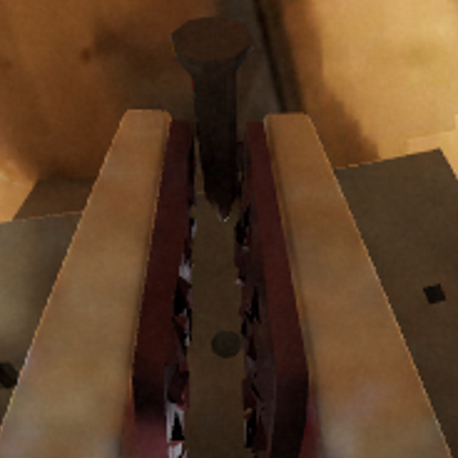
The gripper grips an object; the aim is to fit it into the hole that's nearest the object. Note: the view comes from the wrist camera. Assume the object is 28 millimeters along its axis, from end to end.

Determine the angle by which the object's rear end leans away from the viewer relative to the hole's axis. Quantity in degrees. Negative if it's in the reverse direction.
5
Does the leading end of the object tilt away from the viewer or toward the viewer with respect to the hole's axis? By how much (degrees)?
Toward, 5°
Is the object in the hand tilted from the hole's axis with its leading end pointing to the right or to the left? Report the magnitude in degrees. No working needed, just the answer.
Right, 1°
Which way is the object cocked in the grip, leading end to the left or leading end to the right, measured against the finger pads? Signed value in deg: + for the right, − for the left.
4
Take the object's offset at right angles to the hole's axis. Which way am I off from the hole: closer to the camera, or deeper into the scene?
Deeper into the scene.
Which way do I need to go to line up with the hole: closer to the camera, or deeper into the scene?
Closer to the camera.
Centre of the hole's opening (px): (226, 344)
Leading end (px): (222, 218)
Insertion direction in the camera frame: [-0.01, 0.74, 0.67]
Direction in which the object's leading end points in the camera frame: [0.02, 0.80, 0.61]
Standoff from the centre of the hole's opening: 29.0 mm
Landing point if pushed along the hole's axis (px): (226, 316)
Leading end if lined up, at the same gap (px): (222, 251)
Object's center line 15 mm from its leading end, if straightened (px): (220, 140)
